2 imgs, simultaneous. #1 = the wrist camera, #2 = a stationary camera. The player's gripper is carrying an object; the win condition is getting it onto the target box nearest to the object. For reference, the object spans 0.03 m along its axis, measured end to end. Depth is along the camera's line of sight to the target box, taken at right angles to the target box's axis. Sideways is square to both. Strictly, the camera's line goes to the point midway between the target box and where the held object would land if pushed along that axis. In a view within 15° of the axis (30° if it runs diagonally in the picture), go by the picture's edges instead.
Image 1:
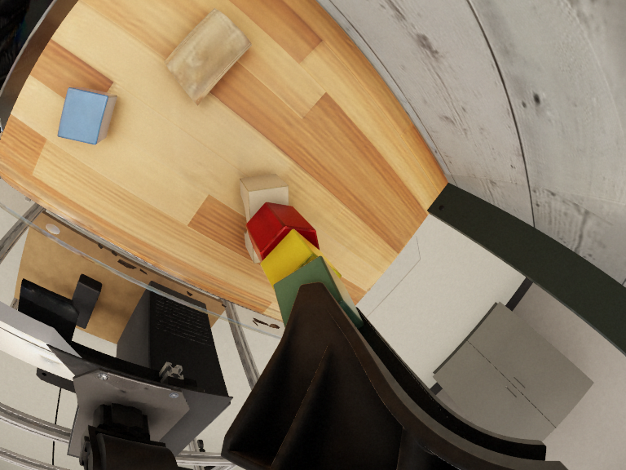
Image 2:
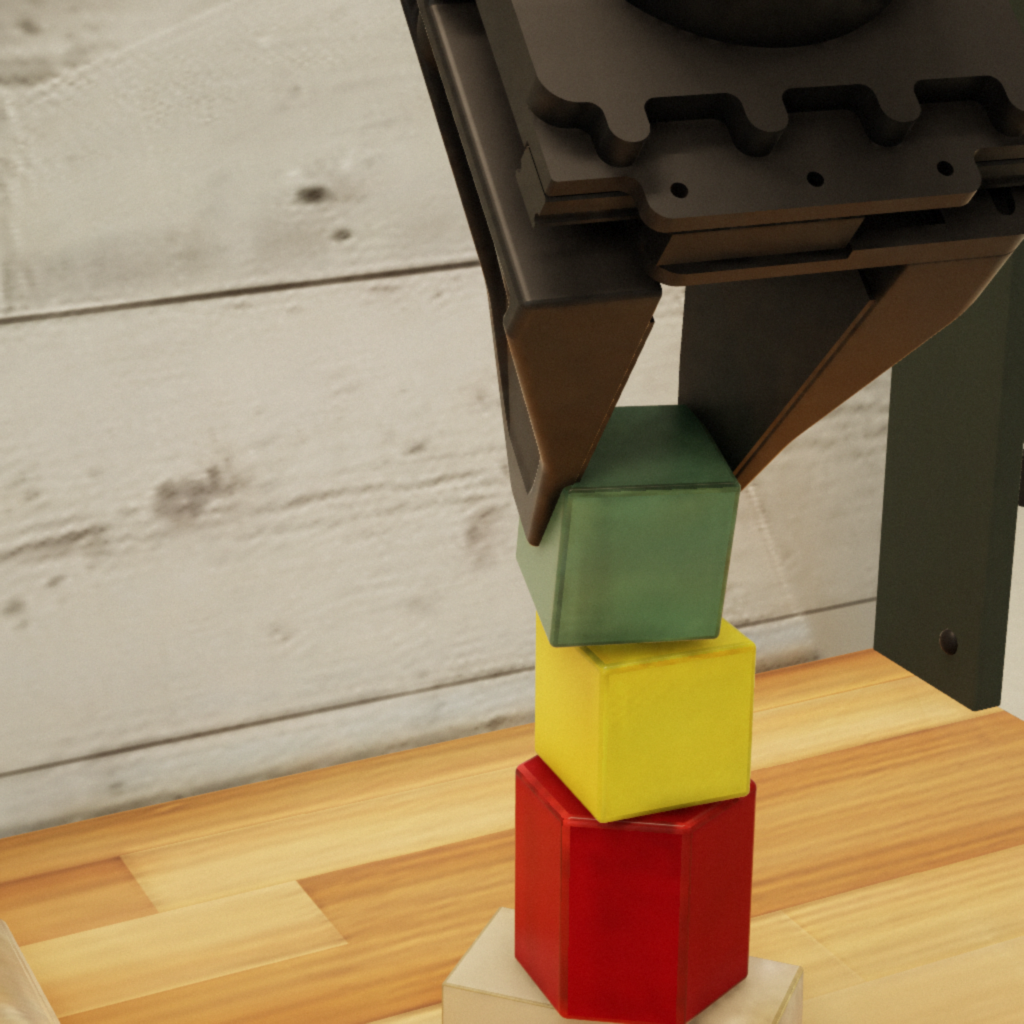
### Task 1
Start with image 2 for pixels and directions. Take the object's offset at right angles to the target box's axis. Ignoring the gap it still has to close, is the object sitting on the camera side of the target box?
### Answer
Yes
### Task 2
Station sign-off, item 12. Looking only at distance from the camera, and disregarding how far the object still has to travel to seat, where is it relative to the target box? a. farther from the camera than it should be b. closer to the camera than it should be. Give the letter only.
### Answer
b
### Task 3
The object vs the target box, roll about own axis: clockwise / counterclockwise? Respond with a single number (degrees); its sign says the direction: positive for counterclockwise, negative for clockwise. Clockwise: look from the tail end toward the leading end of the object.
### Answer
-9
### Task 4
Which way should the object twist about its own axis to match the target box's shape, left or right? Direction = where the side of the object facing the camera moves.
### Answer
Right
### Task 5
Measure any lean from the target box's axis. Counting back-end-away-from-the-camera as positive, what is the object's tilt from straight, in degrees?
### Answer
-9 degrees
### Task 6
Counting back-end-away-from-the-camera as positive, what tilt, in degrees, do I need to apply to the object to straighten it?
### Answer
9 degrees
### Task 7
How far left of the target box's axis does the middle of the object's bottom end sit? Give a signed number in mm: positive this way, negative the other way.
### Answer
5.3
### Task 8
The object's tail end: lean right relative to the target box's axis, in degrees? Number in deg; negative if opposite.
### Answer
5
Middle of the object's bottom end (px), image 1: (309, 284)
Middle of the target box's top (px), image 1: (310, 284)
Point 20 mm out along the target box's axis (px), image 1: (327, 308)
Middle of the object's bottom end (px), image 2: (614, 599)
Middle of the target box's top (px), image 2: (645, 622)
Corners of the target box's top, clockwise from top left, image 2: (535, 602), (684, 580), (759, 642), (602, 667)
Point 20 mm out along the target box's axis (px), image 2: (648, 512)
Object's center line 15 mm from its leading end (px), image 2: (623, 523)
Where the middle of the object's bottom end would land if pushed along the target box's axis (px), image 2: (614, 624)
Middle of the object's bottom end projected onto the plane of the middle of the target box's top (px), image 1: (306, 279)
